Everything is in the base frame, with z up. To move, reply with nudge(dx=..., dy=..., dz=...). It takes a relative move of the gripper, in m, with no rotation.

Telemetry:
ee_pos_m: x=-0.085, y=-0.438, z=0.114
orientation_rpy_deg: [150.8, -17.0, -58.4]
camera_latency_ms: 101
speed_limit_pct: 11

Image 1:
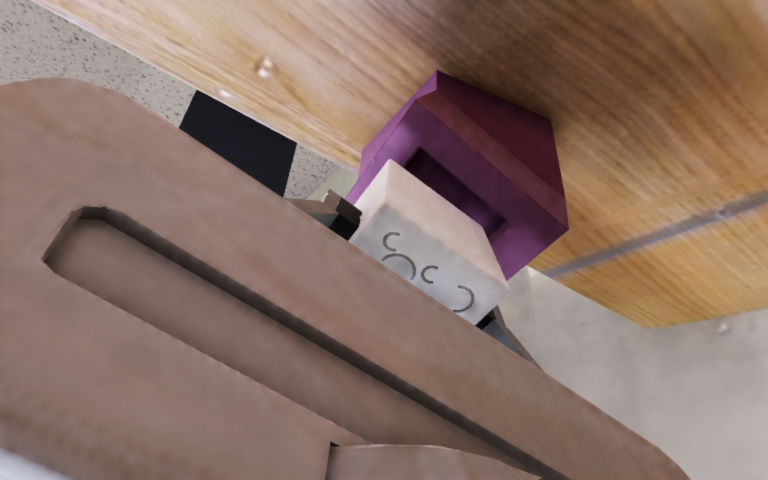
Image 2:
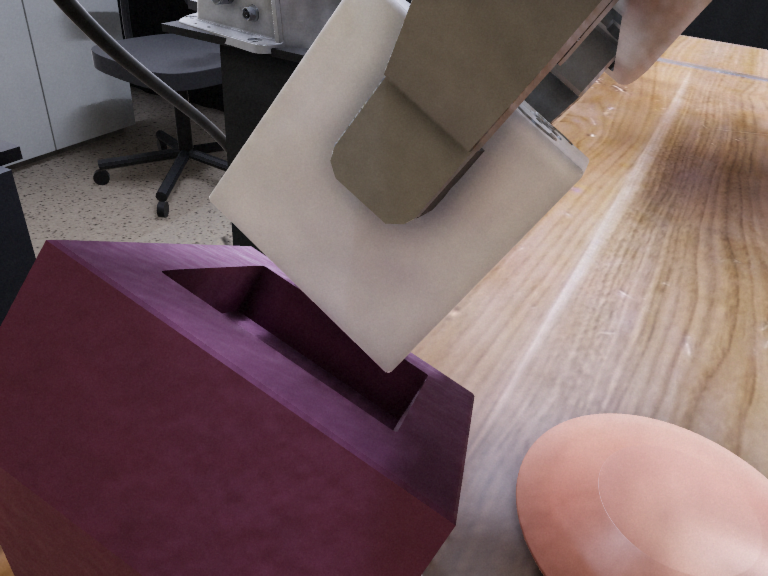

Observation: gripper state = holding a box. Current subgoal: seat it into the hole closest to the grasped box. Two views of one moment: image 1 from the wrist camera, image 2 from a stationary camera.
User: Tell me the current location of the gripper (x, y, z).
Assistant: x=-0.085, y=-0.438, z=0.114
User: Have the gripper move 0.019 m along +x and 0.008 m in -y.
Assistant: nudge(dx=0.019, dy=-0.008, dz=0.000)
